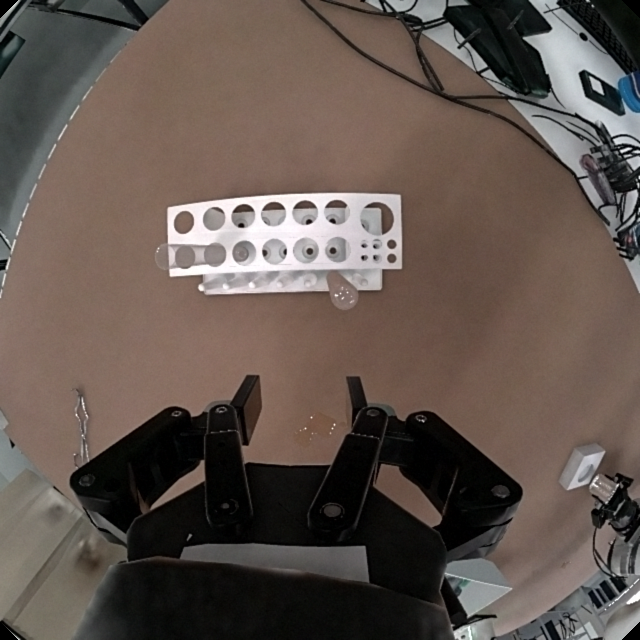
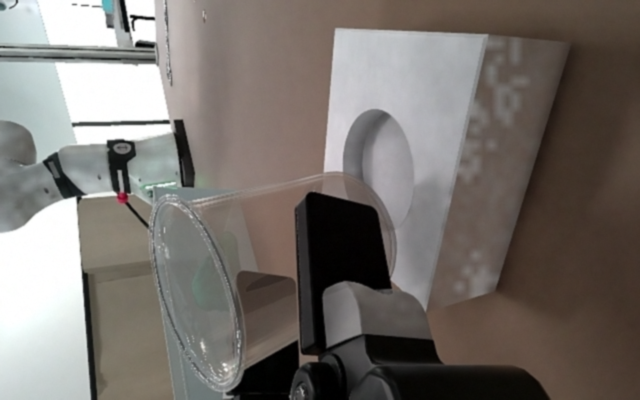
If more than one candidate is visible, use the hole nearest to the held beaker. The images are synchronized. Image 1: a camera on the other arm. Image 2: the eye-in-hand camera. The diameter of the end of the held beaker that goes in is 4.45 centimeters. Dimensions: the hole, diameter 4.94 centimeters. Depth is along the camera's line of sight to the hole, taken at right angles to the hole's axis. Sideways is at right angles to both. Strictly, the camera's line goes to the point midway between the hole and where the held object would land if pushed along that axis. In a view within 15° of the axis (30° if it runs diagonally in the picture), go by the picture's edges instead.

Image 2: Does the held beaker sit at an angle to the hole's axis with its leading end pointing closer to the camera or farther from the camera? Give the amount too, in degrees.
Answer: 15° farther
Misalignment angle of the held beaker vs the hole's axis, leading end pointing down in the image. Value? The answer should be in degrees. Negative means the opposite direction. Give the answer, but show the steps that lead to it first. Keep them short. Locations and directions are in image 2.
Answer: Leading end at (350, 233)
50 mm back along its center line: (218, 282)
If it were straight, that would be at (200, 259)
The difference has a component of 20.4 px down in the image
At about 3.65 px/mm, that's 20.4 / 3.65 = 5.6 mm
Its tail end leans asin(5.6 / 50) = 6° that way, so its leading end points up in the image
=> -6
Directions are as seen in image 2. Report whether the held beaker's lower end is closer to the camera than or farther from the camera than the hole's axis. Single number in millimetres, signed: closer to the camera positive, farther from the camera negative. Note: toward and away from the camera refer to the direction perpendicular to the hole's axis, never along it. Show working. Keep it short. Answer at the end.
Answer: Image 2: leading end at (350, 233), hole at (373, 172)
Image 1: leading end at (593, 481), hole at (585, 473)
Let g be the gap along the axis, d the offset away from image 2's camera, and s the offset downward in image 2
s ≈ 21.1 mm
In image 2 it looks 9.8 mm out along the axis: 0.83 g + 0.55 d - 0.05 s = 9.8
In image 1 it looks 0.8 mm across the axis (down is positive): 0.84 d + 0.53 s = 0.8
Solving: g = 21.3 mm, d = -12.4 mm
=> 12.4
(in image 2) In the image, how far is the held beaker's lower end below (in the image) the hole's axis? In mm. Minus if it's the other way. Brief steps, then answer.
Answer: Leading end at (350, 233), hole at (373, 172)
Gap along the axis ≈ 21.2 mm
Pushed straight in, it lands at (399, 224)
Its miss has a component of 54.8 px down in the image
Scale that way ≈ 2.6 px/mm
Offset = 54.8 / 2.6 = 21.1 mm
=> 21.1
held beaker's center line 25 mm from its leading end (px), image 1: (601, 486)
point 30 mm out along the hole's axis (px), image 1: (593, 480)
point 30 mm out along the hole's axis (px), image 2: (304, 179)
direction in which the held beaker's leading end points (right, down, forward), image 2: [0.74, -0.20, 0.64]
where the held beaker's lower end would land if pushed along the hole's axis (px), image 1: (588, 476)
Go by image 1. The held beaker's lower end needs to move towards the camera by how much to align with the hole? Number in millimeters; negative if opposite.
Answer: 24.4
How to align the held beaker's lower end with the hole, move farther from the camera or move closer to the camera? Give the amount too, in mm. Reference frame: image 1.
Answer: 24.4 mm closer
